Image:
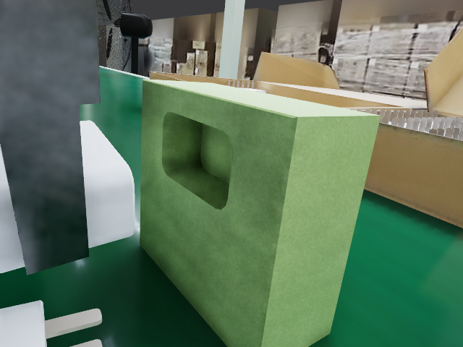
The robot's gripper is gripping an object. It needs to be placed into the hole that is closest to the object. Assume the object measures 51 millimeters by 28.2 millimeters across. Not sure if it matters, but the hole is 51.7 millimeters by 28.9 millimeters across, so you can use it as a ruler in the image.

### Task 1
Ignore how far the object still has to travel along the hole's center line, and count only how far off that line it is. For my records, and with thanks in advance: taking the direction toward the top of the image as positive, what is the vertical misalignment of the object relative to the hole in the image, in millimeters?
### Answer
-4 mm
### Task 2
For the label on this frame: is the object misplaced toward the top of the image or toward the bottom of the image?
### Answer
Bottom
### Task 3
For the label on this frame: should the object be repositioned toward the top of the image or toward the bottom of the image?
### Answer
Top
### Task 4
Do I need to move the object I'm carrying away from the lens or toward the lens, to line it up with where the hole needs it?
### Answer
I need to move it toward the lens.
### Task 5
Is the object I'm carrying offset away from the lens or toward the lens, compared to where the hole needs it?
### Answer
It's offset away from the lens.
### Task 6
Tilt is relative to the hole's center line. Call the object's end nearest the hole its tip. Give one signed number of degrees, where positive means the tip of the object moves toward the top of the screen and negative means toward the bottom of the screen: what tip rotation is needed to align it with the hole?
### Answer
-4
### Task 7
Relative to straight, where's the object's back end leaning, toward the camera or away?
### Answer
It's leaning away from the camera.
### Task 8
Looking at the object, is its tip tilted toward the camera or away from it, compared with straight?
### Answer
toward
